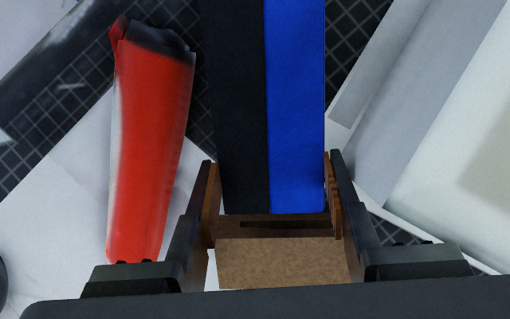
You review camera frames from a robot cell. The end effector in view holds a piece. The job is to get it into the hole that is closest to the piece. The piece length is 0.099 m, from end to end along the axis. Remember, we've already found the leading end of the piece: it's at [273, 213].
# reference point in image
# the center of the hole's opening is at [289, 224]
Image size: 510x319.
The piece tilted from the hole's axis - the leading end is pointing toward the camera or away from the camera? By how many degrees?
5 degrees toward
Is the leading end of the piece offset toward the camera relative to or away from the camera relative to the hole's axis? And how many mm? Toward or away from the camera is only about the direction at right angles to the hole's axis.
0.7 mm toward
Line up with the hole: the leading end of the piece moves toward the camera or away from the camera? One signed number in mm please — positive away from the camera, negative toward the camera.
0.7
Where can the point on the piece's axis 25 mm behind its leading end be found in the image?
[271, 164]
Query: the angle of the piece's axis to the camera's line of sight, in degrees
59
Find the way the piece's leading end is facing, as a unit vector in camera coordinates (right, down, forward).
[0.06, 0.92, 0.40]
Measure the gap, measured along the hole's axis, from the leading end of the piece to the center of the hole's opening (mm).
7.5
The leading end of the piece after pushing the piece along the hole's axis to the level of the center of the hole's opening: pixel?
[273, 225]
